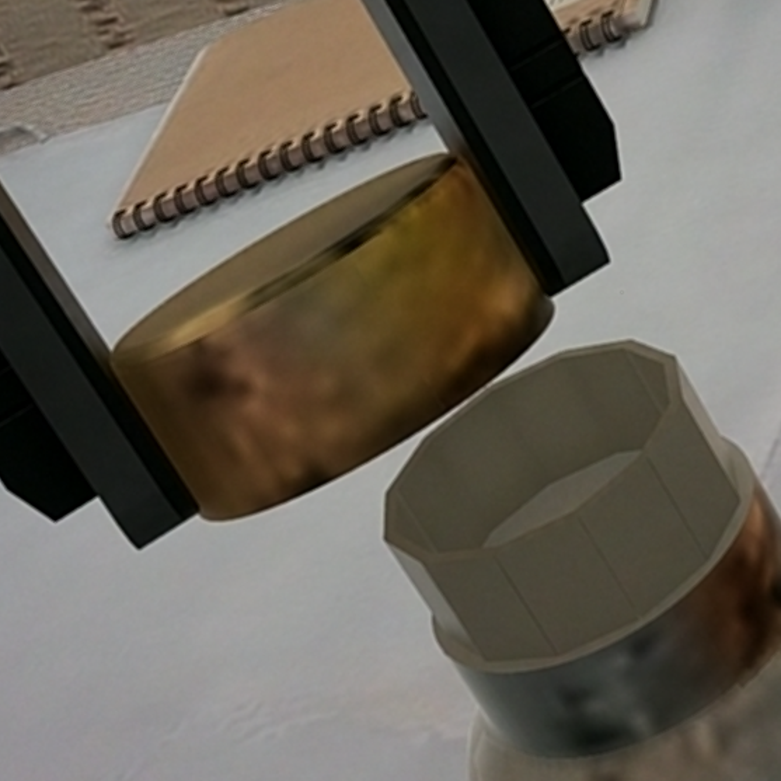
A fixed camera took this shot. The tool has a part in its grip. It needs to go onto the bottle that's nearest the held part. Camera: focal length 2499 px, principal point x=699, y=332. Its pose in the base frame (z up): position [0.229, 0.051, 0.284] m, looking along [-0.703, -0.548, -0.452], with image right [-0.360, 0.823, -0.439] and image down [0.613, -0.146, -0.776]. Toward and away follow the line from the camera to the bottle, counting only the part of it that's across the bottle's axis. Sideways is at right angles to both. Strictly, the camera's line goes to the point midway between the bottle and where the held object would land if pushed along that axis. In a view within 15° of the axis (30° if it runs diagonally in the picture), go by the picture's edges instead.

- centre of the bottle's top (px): x=530, y=446
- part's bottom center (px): x=379, y=409
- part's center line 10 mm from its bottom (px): x=327, y=324
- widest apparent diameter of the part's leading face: 412 px
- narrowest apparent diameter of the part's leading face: 77 px
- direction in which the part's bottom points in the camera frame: [0.48, 0.85, 0.22]
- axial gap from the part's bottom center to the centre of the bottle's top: 12 mm
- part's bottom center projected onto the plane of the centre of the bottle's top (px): x=439, y=502
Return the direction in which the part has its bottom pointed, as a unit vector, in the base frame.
[0.19, 0.15, -0.97]
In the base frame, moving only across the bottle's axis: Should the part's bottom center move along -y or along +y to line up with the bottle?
+y
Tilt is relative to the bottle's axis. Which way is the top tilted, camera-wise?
Away from the camera.
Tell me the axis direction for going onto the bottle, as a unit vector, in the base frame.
[0.00, 0.00, -1.00]
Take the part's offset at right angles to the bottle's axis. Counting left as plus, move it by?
-11 mm
